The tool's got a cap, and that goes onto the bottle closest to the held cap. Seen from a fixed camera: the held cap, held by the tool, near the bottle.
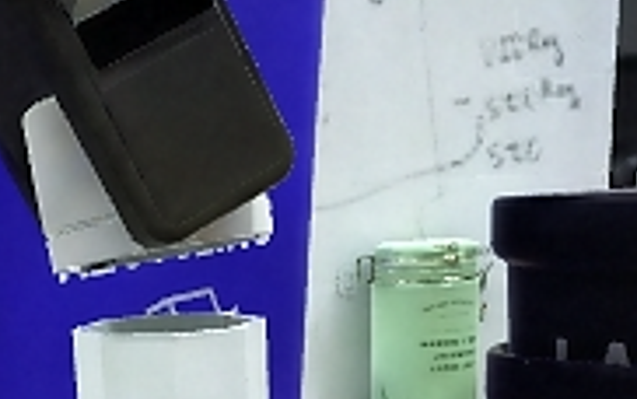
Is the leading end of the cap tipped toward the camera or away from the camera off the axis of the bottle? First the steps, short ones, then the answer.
If it were straight, the cap would be seen about 87° from end-on
It's seen about 92° from end-on
Its upper end leans 92 - 87 = 5° away from the camera, so its leading end points toward the camera
So: Toward
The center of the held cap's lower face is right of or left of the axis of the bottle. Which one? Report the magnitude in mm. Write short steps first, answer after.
Leading end at x=163, y=255, bottle at x=169, y=323
Gap along the axis ≈ 8.2 mm
Pushed straight on, it lands at x=166, y=316
Its miss has a component of 2.8 px left
Scale that way ≈ 7.53 px/mm
Offset = 2.8 / 7.53 = 0.4 mm
So: Left, 0.4 mm
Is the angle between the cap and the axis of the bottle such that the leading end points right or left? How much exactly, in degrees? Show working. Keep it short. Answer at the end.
Leading end at x=163, y=255
10 mm back along its center line: x=149, y=179
If it were straight, that would be at x=159, y=177
The difference has a component of 9.9 px left
At about 7.57 px/mm, that's 9.9 / 7.57 = 1.3 mm
Its upper end leans asin(1.3 / 10) = 7° that way, so its leading end points right
So: Right, 7°
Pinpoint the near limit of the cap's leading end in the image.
x=161, y=250
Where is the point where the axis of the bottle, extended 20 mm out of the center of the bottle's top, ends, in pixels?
x=161, y=161
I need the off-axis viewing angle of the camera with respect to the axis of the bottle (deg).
83°
